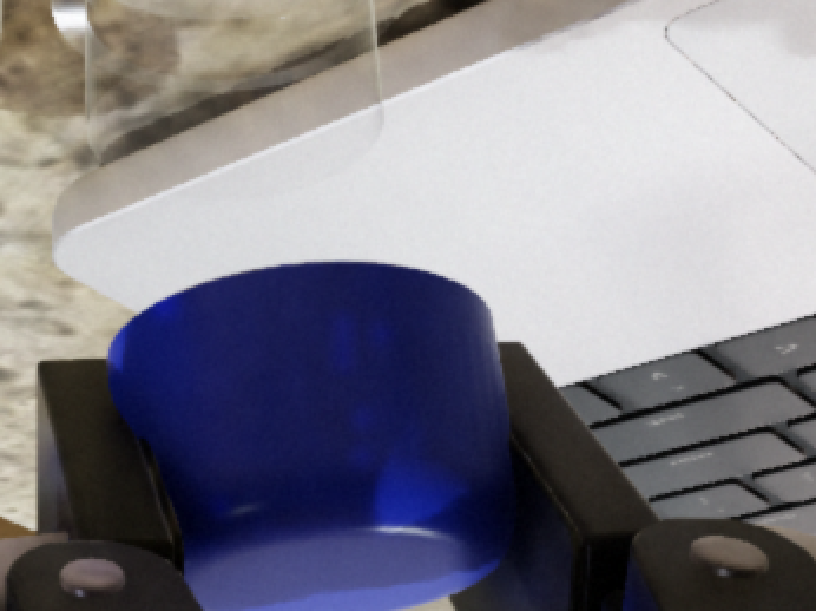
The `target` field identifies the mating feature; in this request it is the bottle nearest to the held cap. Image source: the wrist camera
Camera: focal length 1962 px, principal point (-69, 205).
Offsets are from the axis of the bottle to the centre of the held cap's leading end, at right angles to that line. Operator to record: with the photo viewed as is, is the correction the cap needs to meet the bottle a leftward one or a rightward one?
Leftward

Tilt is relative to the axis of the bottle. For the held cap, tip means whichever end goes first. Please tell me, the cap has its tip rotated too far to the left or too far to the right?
Too far to the left.

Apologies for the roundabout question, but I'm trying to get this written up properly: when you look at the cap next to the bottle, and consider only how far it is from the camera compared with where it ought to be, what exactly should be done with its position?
Move it closer to the camera
